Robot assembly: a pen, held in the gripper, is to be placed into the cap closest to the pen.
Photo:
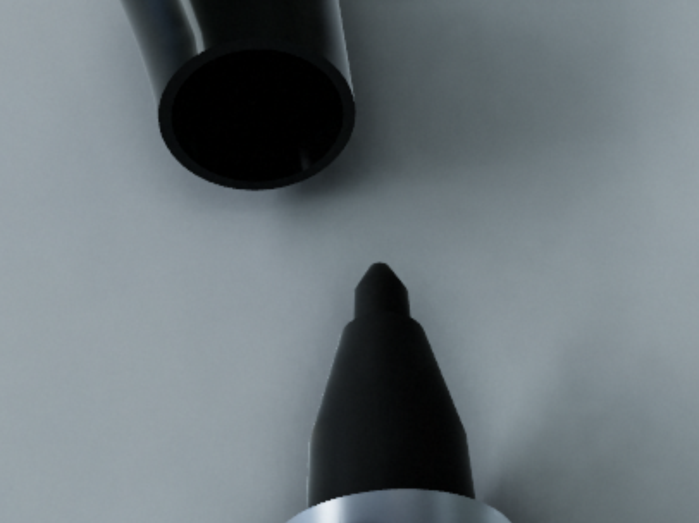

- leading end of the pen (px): (379, 266)
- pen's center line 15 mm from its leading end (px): (387, 435)
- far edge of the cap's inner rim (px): (273, 180)
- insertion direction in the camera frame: [-0.22, -0.80, 0.55]
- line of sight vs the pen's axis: 48°
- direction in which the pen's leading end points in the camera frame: [-0.10, -0.82, 0.57]
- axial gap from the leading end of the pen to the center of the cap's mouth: 17.2 mm
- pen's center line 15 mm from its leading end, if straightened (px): (416, 432)
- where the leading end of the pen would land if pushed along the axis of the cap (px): (344, 111)
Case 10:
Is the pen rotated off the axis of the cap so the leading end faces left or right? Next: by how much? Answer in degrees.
7° right
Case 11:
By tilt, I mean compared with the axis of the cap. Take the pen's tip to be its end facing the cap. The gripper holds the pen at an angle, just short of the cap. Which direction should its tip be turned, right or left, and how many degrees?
Left, 7 degrees
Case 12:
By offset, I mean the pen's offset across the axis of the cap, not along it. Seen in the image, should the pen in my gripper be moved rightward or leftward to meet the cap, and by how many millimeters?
Leftward, 6.9 mm
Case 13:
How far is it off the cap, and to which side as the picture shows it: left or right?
6.9 mm to the right
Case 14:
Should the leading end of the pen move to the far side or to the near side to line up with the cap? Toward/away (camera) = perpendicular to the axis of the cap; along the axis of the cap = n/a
near side
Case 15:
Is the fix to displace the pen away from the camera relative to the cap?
No
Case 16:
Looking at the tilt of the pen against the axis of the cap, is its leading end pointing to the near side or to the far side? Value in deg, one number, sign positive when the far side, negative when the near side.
0
